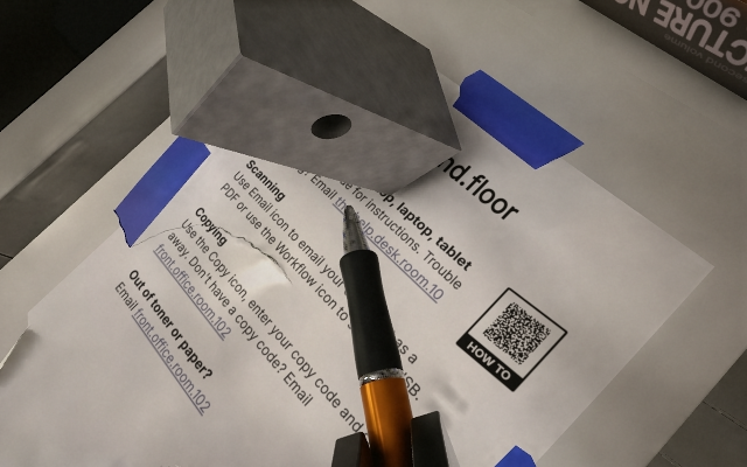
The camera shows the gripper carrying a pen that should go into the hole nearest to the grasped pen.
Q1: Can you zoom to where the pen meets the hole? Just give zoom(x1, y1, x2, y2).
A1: zoom(190, 0, 540, 350)
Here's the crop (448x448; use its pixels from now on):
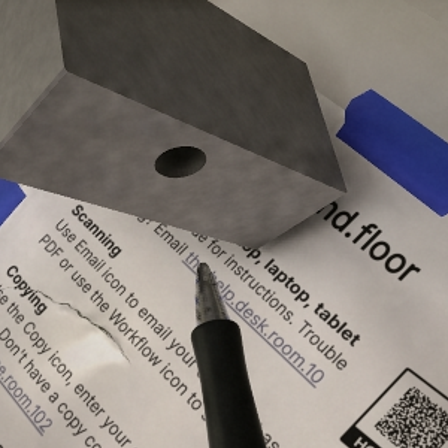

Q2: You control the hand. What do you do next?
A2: Swing the pen's rear end 6° further from the camera, pivoting on its leading end. Move the pen 3.9 mm further from the camera. Then slide it straight in.

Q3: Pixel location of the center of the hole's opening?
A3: [180, 162]

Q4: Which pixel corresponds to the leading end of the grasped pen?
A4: [202, 264]

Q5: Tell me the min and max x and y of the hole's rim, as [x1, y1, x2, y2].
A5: [154, 146, 206, 177]

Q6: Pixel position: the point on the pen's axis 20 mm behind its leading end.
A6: [216, 337]

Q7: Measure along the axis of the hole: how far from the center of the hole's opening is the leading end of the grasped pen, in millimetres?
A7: 33.2 mm

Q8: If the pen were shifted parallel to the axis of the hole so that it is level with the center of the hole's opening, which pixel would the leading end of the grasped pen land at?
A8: [179, 154]
